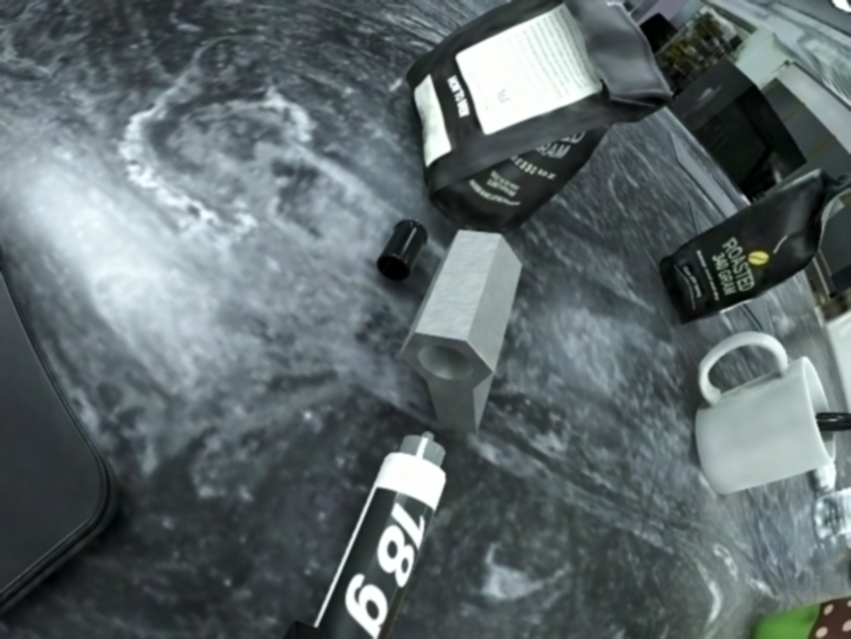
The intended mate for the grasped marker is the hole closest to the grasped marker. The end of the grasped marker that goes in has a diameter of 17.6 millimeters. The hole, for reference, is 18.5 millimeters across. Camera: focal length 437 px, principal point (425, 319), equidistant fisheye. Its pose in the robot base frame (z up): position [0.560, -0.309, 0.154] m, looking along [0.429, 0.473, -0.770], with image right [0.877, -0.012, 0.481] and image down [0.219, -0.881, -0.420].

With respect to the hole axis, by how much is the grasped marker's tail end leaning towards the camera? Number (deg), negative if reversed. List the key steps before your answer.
If it were straight, the grasped marker would be seen about 67° from end-on
It's seen about 67° from end-on
Its tail end leans 67 - 67 = 0°
So: 0
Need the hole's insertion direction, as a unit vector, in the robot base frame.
[0.37, 0.93, 0.00]
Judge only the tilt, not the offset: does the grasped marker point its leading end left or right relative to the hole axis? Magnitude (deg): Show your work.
Leading end at (429, 432)
50 mm back along its center line: (364, 599)
If it were straight, that would be at (366, 600)
The difference has a component of 1.9 px left
At about 4.06 px/mm, that's 1.9 / 4.06 = 0.5 mm
Its tail end leans asin(0.5 / 50) = 1° that way, so its leading end points right
So: Right, 1 deg
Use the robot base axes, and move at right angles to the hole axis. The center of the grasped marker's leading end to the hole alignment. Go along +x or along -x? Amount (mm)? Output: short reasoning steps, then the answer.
Move right ≈ -2.5 mm, along [0.86, -0.34, 0.38]
Move farther from the camera ≈ 4.2 mm, along [0.35, -0.14, -0.93]
x: -2.5 × 0.86 + 4.2 × 0.35 = -0.7 mm
So: -x, 0.7 mm
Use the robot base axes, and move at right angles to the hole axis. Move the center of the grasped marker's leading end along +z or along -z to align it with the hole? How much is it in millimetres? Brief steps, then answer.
Move right ≈ -2.5 mm, along [0.86, -0.34, 0.38]
Move farther from the camera ≈ 4.2 mm, along [0.35, -0.14, -0.93]
z: -2.5 × 0.38 + 4.2 × -0.93 = -4.9 mm
So: -z, 4.9 mm
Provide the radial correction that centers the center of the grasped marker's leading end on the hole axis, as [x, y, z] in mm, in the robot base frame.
[-0.7, 0.3, -4.9]
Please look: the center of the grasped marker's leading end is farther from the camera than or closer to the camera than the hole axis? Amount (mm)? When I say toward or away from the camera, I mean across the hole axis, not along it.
Closer, 4.2 mm
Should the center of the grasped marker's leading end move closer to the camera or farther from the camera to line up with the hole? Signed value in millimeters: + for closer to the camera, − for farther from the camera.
-4.2
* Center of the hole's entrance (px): (445, 363)
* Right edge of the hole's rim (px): (472, 372)
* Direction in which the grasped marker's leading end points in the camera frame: [0.32, -0.73, 0.60]
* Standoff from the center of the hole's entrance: 26.5 mm
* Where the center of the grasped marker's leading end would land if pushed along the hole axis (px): (455, 359)
